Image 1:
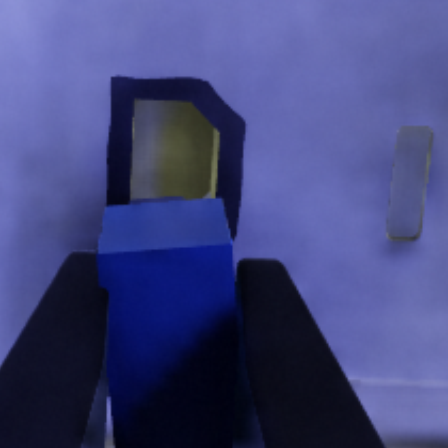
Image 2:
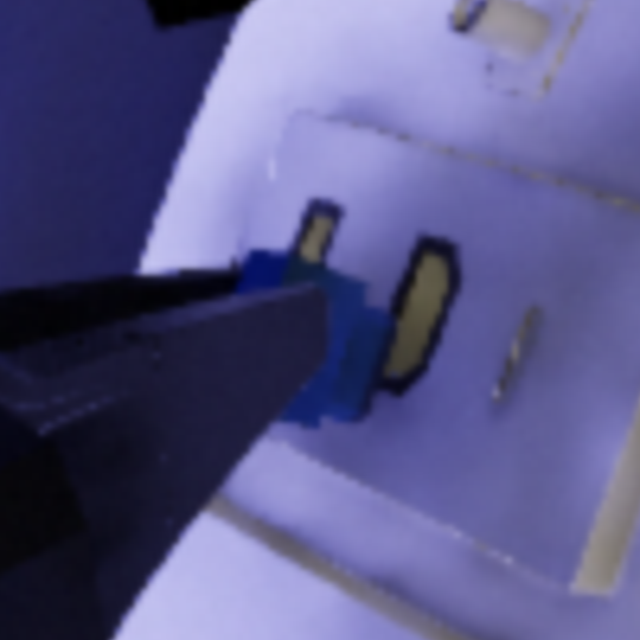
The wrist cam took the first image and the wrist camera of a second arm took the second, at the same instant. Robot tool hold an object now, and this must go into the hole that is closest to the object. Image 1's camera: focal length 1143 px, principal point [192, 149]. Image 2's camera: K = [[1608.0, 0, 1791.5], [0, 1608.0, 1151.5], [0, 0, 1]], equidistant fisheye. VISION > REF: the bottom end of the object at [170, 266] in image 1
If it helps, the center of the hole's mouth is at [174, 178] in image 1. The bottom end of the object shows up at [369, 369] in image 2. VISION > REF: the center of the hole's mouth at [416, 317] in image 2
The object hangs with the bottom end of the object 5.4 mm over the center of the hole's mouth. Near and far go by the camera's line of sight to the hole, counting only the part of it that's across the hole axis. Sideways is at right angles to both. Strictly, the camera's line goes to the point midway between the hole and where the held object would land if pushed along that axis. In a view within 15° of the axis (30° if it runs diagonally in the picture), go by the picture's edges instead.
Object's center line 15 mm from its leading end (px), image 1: [171, 313]
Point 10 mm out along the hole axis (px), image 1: [175, 208]
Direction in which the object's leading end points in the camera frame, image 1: [-0.03, -0.21, 0.98]
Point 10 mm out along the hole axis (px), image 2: [369, 306]
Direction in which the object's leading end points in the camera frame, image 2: [-0.03, -0.14, 0.99]
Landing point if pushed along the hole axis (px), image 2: [394, 374]
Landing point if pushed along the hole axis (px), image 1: [169, 248]
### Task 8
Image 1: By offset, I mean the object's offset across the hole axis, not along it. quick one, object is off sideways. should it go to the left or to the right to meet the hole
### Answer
to the right
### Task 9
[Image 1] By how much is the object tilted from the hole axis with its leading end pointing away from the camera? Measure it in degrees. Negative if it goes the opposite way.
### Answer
5
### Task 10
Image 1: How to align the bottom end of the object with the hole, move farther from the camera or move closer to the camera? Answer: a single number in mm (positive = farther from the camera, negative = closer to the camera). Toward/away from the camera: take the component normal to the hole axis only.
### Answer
-9
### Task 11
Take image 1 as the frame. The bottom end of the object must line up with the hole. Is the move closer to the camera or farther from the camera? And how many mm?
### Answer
9 mm closer
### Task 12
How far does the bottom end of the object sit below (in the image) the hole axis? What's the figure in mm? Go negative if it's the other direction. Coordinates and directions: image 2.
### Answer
9
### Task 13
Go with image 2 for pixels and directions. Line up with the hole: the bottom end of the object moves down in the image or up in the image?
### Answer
Up
